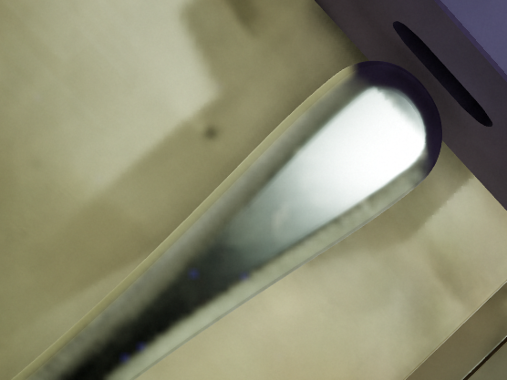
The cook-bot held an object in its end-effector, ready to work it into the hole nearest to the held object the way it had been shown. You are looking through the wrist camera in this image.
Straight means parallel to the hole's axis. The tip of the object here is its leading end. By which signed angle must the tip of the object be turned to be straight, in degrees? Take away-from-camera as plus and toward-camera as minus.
-11°
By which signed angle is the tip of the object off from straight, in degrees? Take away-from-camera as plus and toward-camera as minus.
+11°
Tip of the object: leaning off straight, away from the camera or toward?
Away
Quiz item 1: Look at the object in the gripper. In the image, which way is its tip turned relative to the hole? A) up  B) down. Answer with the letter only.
B
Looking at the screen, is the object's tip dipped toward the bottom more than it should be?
Yes
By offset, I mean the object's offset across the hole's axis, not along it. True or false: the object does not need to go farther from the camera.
True
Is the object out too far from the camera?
Yes
